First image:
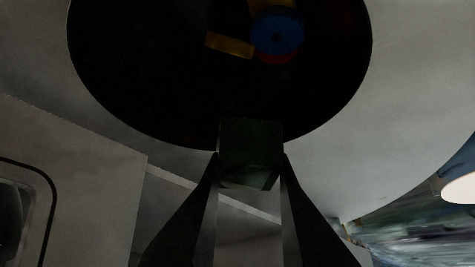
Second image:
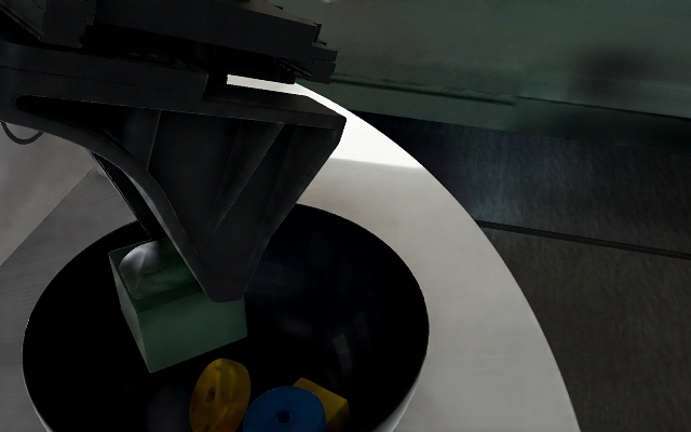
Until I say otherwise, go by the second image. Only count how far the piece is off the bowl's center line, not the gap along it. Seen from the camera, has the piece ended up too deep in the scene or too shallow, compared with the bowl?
Too shallow
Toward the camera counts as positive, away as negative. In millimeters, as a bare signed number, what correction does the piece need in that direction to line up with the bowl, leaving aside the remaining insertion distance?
-25.9
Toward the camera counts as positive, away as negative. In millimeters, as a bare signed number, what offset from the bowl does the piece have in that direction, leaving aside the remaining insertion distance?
25.9
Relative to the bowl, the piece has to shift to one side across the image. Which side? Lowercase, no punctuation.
right
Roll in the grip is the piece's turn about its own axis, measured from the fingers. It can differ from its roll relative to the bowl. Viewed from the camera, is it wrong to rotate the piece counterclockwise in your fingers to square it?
No
